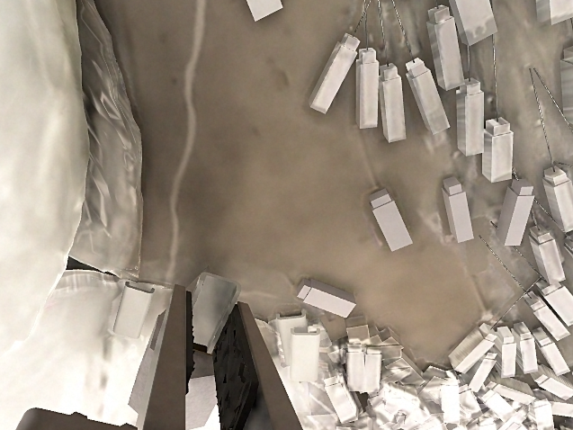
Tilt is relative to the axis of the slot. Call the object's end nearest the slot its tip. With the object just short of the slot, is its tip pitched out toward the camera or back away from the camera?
Back away from the camera

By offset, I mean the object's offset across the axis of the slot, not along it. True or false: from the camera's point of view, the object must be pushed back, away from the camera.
True
